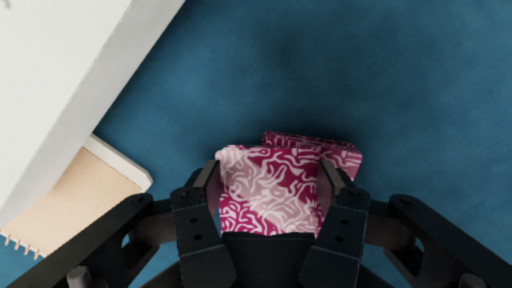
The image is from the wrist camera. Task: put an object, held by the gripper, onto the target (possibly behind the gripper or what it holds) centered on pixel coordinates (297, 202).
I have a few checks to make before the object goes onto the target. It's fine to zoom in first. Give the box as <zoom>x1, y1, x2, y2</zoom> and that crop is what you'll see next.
<zoom>160, 8, 440, 288</zoom>
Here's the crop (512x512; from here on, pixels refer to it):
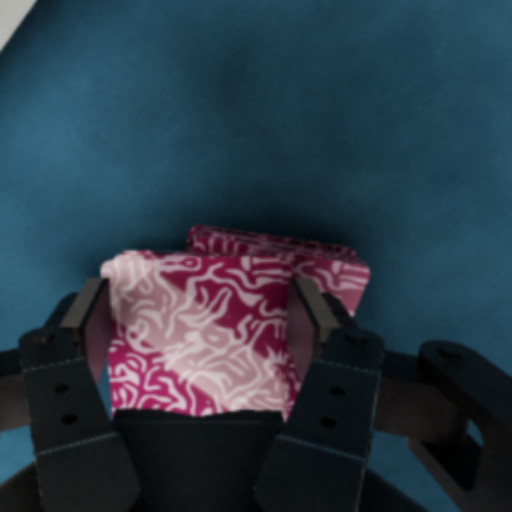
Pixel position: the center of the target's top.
(252, 354)
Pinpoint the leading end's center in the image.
(202, 376)
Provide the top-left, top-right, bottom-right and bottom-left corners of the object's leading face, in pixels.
(114, 250), (296, 252), (281, 491), (120, 485)
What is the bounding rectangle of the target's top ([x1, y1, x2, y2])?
[156, 233, 374, 450]
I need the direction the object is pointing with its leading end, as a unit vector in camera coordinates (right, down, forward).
[0.05, -0.22, 0.97]
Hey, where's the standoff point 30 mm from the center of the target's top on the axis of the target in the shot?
(256, 420)
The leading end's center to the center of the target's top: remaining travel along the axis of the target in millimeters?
13 mm
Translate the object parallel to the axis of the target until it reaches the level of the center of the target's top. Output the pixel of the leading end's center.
(204, 351)
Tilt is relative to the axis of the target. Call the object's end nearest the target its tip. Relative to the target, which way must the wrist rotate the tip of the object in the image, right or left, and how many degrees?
Right, 3 degrees
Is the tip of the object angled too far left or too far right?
Too far left
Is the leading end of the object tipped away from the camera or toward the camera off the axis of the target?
away
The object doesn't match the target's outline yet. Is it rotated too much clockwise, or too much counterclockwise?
It's rotated too much counterclockwise.
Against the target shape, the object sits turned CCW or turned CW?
CCW
